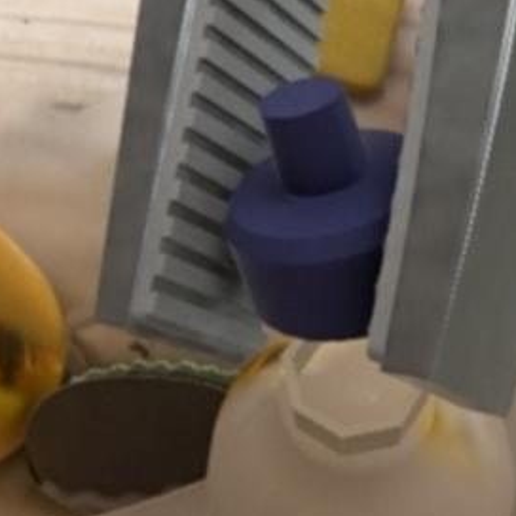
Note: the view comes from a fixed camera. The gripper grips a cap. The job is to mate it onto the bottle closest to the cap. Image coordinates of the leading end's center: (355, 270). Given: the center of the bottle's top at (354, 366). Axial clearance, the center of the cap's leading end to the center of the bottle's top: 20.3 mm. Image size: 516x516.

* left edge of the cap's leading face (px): (250, 292)
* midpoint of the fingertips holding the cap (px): (306, 335)
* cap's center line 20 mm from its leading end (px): (305, 113)
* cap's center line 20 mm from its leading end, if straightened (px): (346, 161)
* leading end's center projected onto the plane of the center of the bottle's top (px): (360, 350)

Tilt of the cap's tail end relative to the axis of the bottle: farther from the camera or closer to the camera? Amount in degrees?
farther, 24 degrees

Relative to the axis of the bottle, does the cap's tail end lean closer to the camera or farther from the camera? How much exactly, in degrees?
farther, 24 degrees

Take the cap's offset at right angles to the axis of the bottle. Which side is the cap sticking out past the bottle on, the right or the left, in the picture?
right

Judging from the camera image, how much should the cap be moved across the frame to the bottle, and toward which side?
1 mm toward the left

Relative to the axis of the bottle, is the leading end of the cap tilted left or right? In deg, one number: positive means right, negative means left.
10

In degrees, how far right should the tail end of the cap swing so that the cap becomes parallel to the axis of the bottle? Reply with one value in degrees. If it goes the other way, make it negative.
10

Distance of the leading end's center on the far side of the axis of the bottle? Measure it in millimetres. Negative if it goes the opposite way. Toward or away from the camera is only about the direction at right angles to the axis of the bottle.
2

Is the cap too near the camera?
No
